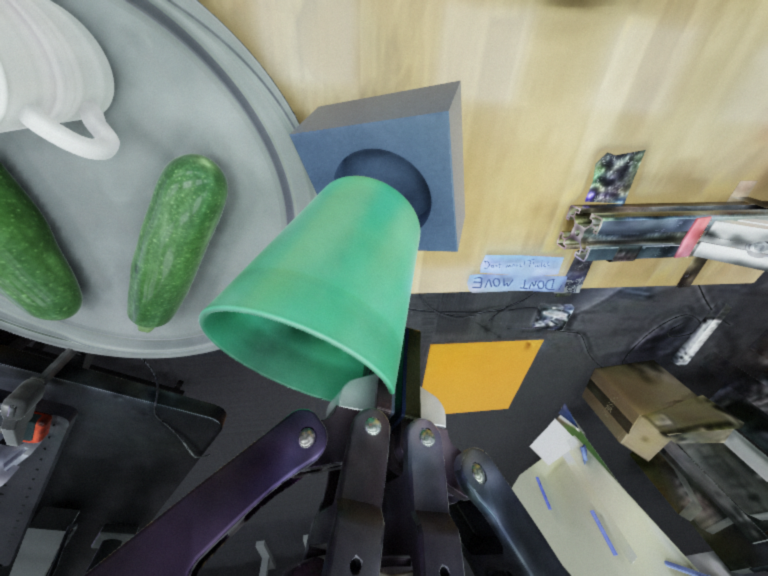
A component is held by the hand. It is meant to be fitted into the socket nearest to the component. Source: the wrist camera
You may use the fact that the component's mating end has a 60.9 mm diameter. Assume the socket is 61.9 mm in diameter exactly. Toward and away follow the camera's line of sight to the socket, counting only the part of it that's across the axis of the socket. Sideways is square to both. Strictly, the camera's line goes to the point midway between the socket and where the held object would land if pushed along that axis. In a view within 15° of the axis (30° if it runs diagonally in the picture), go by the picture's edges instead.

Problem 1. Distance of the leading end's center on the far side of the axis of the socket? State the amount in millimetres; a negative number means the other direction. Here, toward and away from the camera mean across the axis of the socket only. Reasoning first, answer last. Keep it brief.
Leading end at (368, 223), socket at (381, 199)
Gap along the axis ≈ 28.1 mm
Pushed straight in, it lands at (383, 193)
Its miss has a component of 6.7 px closer to the camera
Scale that way ≈ 1.34 px/mm
Offset = 6.7 / 1.34 = 5.0 mm
So: -5.0
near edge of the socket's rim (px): (402, 157)
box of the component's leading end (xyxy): [319, 174, 420, 260]
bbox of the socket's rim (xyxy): [333, 148, 431, 238]
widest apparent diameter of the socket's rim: 104 px
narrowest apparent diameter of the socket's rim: 82 px
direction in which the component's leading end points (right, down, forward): [0.28, -0.76, 0.58]
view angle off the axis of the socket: 40°
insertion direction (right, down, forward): [0.29, -0.77, 0.57]
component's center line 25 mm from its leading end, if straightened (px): (352, 255)
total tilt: 1°
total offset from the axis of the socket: 5.0 mm
